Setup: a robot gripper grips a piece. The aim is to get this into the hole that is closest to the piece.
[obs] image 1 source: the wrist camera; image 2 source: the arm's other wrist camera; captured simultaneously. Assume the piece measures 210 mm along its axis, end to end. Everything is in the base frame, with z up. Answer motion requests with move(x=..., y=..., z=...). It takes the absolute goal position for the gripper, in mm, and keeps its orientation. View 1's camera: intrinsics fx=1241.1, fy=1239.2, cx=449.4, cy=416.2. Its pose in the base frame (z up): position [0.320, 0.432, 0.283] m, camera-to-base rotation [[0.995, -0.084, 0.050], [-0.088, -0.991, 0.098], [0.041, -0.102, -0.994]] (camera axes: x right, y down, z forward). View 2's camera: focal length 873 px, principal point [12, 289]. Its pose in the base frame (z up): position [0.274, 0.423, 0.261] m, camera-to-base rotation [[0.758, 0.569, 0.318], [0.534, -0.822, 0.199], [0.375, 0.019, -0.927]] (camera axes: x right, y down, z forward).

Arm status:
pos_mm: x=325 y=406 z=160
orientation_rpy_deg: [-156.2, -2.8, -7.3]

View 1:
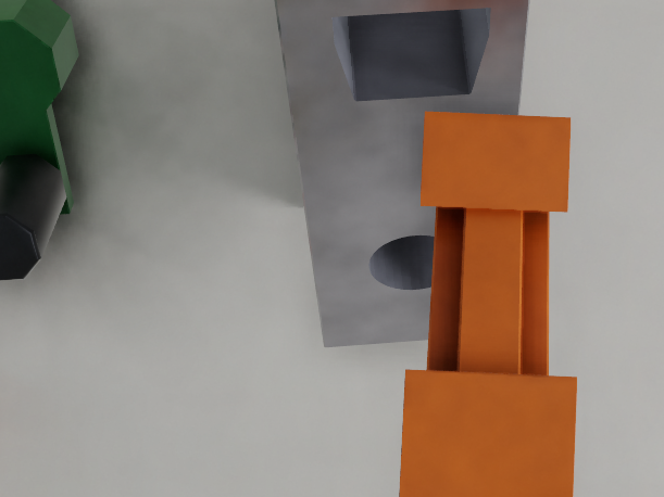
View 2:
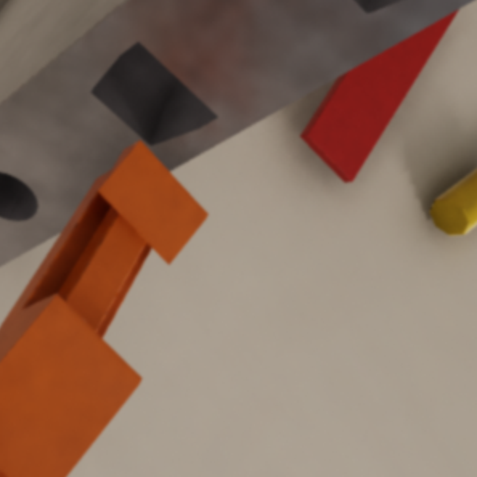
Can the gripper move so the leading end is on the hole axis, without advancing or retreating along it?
move(x=314, y=408, z=166)

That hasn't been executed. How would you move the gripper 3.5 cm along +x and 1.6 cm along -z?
move(x=360, y=406, z=144)
